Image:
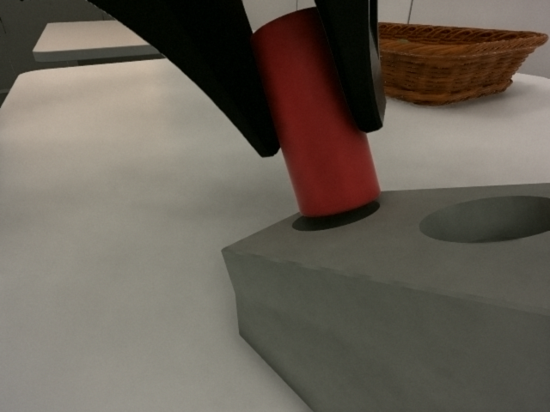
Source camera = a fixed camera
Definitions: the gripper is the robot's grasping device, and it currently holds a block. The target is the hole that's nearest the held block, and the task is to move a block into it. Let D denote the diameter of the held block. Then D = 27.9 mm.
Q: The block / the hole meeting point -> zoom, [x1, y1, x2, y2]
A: [210, 0, 550, 340]
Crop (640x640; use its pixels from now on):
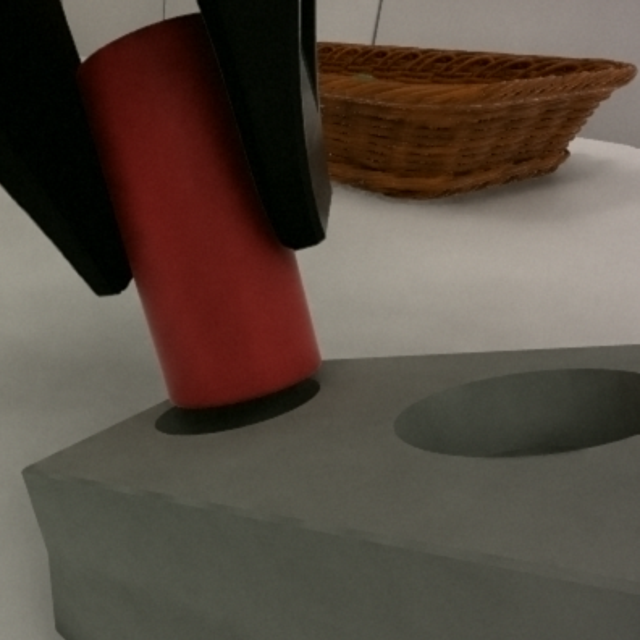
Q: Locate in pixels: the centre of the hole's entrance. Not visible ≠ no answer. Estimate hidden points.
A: (235, 403)
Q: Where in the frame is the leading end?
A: (244, 381)
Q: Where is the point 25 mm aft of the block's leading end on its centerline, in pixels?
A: (207, 246)
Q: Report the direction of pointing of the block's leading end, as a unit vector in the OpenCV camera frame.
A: [0.29, 0.94, 0.19]
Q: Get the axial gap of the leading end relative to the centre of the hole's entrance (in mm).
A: 2.0 mm
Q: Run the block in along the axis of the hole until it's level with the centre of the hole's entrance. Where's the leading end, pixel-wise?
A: (247, 392)
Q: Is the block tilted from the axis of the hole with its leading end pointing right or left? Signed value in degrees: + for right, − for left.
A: 1
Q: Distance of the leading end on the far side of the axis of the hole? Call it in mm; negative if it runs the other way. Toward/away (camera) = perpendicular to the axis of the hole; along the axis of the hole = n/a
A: 6.1
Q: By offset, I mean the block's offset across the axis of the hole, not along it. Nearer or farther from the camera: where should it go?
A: nearer
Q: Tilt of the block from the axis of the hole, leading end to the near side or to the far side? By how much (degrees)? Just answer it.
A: 0°
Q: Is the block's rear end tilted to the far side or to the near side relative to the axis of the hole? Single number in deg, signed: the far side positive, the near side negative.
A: 0
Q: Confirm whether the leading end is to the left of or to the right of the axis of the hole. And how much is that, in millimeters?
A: right, 2.5 mm
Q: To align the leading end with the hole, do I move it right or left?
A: left
